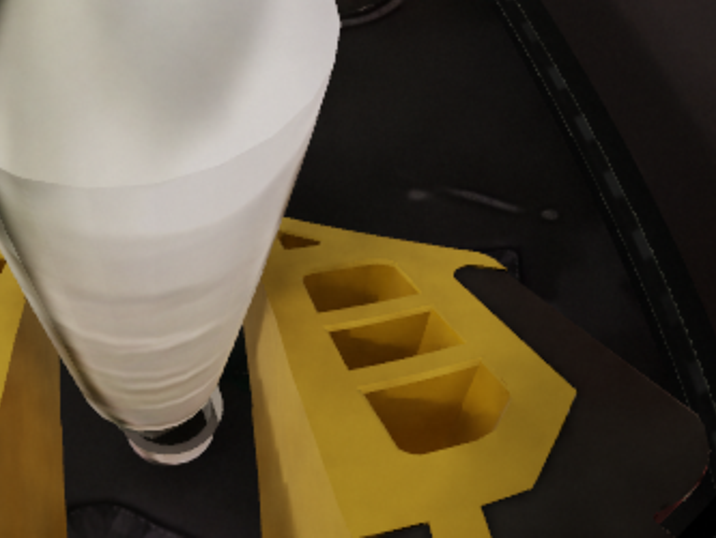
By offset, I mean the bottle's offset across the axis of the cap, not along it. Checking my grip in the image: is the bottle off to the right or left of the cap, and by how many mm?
Left, 4.0 mm
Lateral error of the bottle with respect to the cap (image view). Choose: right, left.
Left
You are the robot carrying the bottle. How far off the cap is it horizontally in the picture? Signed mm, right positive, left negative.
-4.0 mm
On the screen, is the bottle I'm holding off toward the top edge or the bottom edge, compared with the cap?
bottom
